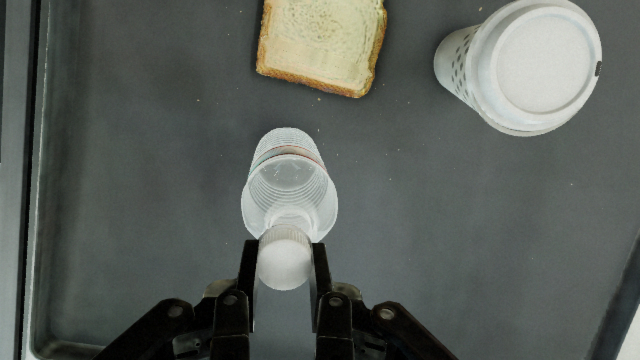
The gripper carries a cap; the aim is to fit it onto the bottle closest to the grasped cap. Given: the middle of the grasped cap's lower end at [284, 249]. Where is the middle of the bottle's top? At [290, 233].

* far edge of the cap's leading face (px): [284, 274]
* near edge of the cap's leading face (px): [283, 223]
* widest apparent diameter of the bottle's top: 43 px
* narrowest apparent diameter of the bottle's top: 40 px
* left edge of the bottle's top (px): [269, 234]
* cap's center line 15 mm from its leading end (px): [284, 264]
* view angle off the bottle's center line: 23°
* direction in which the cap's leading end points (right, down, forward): [-0.09, -0.29, 0.95]
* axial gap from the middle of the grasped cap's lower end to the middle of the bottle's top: 14.6 mm
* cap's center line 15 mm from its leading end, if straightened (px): [283, 263]
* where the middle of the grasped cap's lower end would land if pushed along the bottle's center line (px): [284, 237]
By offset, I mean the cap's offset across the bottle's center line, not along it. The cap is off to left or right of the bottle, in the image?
Left
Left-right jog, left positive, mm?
-3.4 mm
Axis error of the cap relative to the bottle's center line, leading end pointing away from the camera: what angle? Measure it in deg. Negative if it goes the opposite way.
-2
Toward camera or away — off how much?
2.0 mm away from the camera.
